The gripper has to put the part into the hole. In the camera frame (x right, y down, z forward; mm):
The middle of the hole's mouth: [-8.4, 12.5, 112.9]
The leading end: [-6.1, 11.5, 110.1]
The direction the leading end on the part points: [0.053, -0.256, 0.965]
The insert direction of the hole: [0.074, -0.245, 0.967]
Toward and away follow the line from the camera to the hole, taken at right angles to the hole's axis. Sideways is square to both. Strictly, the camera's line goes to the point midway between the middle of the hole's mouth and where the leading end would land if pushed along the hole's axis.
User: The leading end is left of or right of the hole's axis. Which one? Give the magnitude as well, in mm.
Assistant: Right, 1.7 mm
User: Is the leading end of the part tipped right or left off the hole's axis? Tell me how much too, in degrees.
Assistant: Left, 1°
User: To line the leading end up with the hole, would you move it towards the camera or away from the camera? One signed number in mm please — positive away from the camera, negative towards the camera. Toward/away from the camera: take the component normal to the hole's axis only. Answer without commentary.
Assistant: 2.4
